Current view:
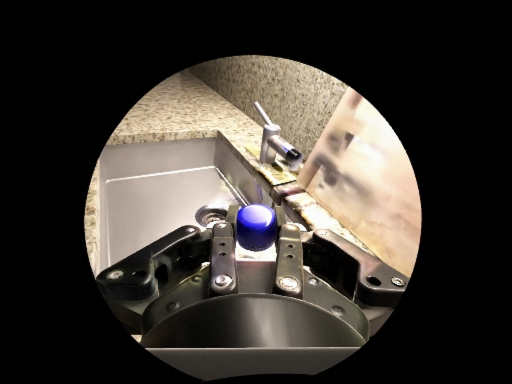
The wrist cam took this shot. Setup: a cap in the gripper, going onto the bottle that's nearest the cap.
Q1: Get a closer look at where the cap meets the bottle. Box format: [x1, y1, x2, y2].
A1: [220, 190, 320, 290]
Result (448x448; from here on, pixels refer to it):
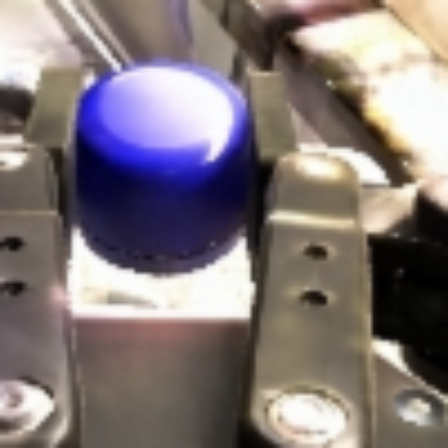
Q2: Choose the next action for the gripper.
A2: Tilt the cap's tail end 8° to the right, pivoting on its bottom. Shift the cap 3 mm to the left and 4 mm further from the camera. Then slide it straight on.
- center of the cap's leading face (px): (162, 211)
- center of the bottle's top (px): (143, 237)
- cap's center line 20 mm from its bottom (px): (161, 123)
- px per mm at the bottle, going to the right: 5.4
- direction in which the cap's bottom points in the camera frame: [0.01, 0.83, 0.56]
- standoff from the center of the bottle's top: 12 mm
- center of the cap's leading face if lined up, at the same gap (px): (150, 193)
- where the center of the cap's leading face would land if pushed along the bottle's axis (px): (154, 255)
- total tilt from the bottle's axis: 8°
